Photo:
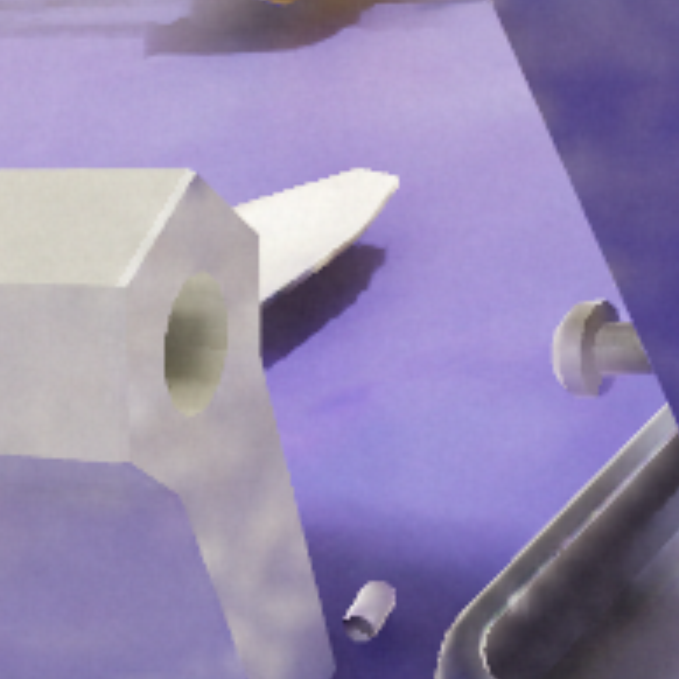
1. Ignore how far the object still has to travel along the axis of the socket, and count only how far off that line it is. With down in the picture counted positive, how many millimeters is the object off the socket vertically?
-0.6 mm
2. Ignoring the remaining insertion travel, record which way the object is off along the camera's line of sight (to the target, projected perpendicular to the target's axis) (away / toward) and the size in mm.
Toward, 7.2 mm
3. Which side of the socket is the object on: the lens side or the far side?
the lens side
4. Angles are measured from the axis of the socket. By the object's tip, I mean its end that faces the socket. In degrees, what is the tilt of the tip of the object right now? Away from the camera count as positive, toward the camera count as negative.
+9°
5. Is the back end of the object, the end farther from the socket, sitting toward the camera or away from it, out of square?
Toward the camera
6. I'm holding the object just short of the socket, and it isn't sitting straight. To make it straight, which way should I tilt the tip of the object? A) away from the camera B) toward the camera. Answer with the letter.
B
